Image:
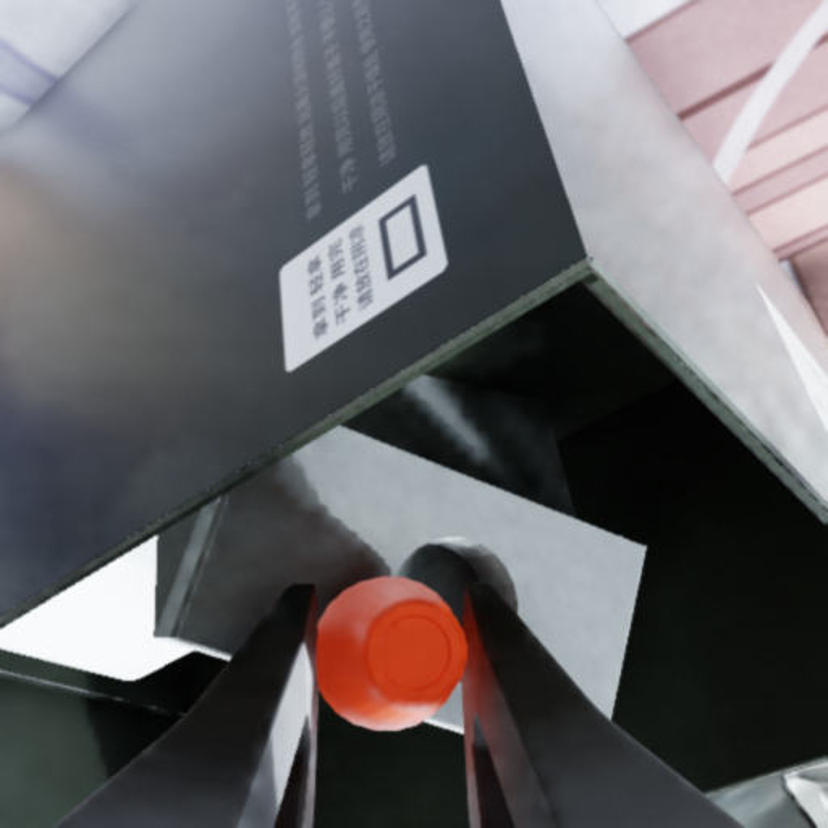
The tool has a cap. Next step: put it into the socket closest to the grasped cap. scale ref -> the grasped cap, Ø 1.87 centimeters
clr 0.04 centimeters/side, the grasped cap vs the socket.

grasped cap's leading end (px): (384, 652)
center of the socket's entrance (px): (454, 608)
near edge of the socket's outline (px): (387, 608)
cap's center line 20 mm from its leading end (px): (398, 652)
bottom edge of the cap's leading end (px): (384, 729)
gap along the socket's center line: 3 mm
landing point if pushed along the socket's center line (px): (376, 651)
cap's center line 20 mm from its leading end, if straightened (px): (445, 655)
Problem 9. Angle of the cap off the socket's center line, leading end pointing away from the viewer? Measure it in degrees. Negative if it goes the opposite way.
15
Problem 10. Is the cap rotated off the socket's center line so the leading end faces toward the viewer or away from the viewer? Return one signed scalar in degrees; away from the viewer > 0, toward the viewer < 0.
15
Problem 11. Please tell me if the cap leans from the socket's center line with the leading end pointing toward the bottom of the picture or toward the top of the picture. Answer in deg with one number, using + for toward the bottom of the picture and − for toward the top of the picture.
1
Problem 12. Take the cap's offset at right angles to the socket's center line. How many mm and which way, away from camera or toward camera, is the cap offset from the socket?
11 mm toward the camera.
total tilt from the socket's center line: 15 degrees
